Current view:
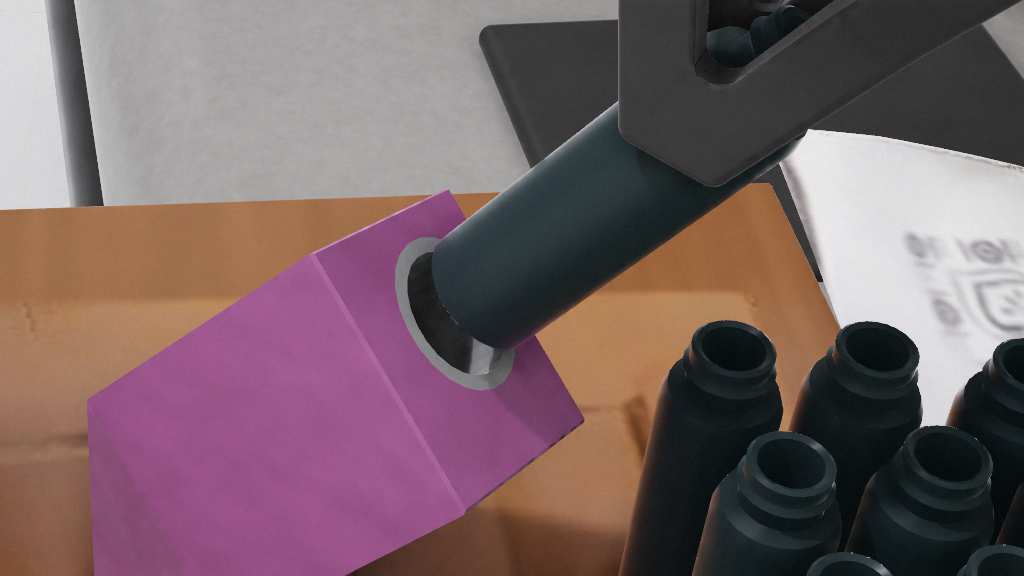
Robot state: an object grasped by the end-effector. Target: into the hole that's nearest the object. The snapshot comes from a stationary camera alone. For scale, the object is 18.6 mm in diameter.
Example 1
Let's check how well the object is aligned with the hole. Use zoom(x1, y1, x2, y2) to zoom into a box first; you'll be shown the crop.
zoom(340, 40, 800, 500)
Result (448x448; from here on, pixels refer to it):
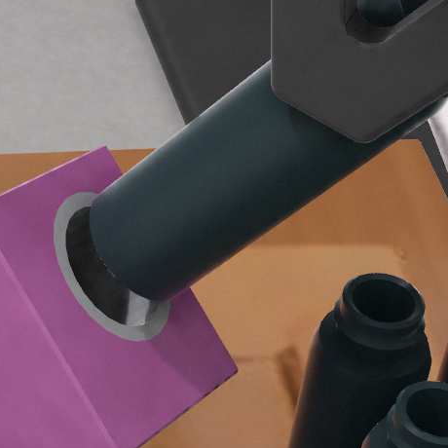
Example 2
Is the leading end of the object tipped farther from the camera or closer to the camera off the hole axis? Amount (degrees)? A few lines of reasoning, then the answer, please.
If it were straight, the object would be seen about 56° from end-on
It's seen about 53° from end-on
Its tail end leans 56 - 53 = 3° closer to the camera, so its leading end points farther from the camera
Answer: farther, 3 deg
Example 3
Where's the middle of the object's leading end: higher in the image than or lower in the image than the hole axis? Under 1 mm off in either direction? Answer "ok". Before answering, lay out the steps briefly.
Leading end at (135, 246), hole at (113, 265)
Gap along the axis ≈ 5.1 mm
Pushed straight in, it lands at (111, 261)
Its miss has a component of 4.9 px up in the image
Scale that way ≈ 6.79 px/mm
Offset = 4.9 / 6.79 = 0.7 mm
Answer: ok
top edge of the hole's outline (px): (79, 208)
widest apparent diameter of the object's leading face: 129 px
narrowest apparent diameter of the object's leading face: 77 px
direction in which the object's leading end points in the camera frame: [-0.65, 0.48, 0.59]
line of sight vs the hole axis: 55 deg
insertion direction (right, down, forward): [-0.72, 0.42, 0.55]
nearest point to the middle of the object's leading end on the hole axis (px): (138, 251)
